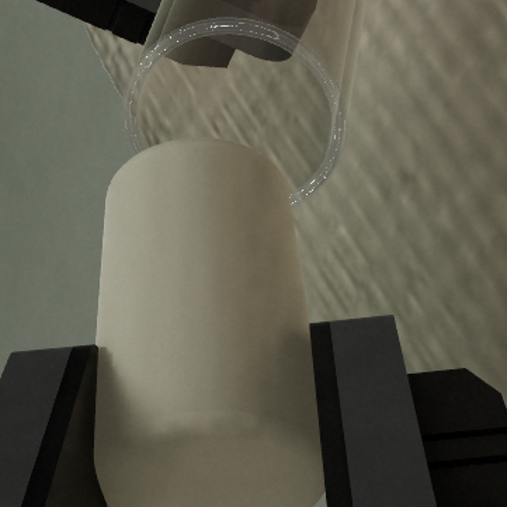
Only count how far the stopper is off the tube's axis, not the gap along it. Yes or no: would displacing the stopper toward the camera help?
Yes

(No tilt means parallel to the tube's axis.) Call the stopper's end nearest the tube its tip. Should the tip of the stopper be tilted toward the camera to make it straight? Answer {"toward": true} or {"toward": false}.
{"toward": false}

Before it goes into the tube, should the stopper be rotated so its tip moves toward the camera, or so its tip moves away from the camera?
It should be rotated so its tip moves away from the camera.

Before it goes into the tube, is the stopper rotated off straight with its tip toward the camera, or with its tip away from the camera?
It's rotated with its tip toward the camera.

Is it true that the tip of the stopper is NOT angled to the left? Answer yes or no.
no

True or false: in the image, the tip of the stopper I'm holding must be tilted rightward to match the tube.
True

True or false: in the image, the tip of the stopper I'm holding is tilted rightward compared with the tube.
False

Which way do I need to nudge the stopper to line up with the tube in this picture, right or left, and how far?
Right, 1.4 mm
